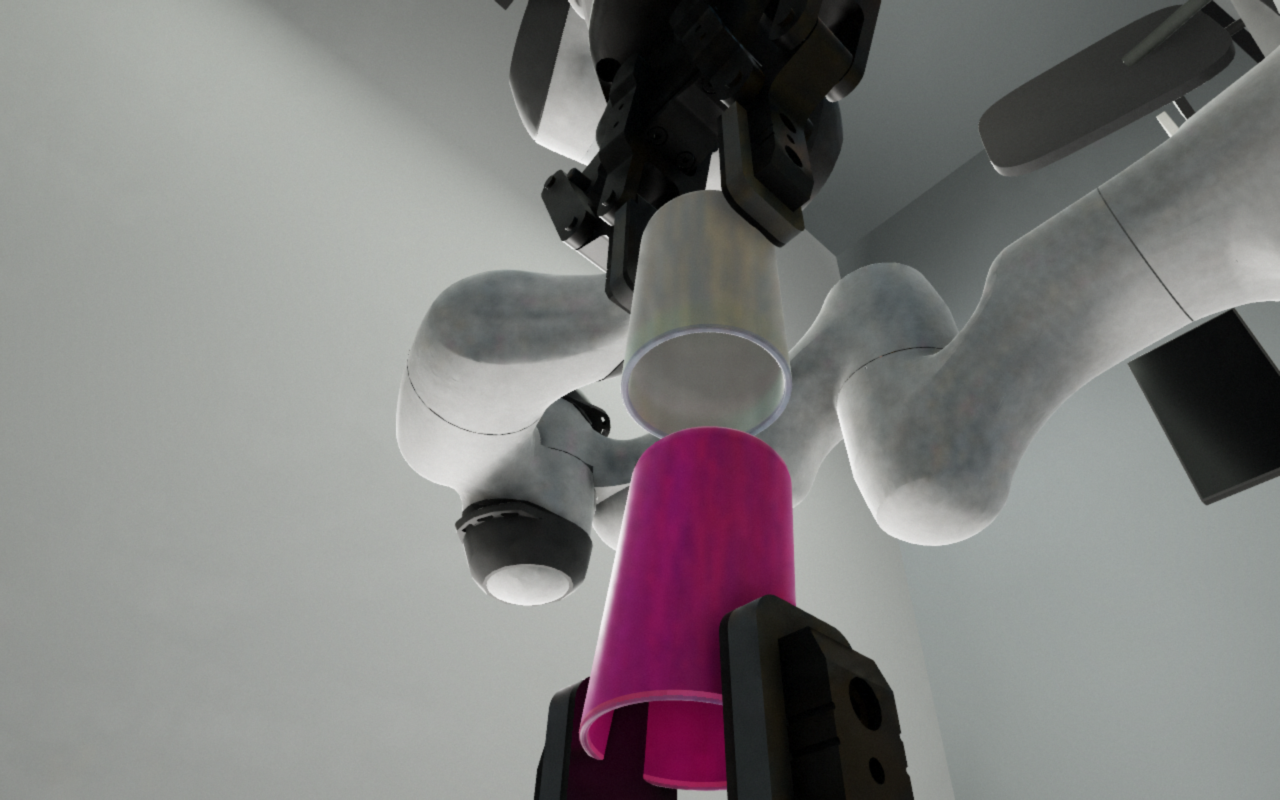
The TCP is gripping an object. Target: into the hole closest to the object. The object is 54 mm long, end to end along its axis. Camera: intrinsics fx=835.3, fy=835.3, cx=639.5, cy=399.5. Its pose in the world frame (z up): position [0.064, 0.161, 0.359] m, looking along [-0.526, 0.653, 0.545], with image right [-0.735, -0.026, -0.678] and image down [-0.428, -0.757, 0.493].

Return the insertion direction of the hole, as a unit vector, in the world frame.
[-0.08, 1.00, 0.01]
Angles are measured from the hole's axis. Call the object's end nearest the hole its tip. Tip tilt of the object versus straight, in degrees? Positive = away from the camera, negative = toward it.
+2°
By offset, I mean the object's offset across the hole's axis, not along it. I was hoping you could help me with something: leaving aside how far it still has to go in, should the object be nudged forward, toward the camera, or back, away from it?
back
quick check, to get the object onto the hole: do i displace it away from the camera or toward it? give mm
away from the camera, 1.5 mm
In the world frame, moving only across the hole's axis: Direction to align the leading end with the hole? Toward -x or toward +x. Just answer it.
-x
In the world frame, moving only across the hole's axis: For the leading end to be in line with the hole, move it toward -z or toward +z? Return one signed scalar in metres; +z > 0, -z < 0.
0.0014
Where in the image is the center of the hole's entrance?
[705, 391]
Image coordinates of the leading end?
[711, 470]
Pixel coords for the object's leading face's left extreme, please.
[640, 469]
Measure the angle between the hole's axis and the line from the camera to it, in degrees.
45°
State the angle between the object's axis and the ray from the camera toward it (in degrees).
49°
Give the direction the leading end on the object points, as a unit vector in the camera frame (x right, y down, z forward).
[0.08, -0.70, 0.71]
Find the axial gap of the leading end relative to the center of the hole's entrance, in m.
0.0225 m
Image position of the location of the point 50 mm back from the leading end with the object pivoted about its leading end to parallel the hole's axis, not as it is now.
[723, 731]
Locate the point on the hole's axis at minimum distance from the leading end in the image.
[709, 475]
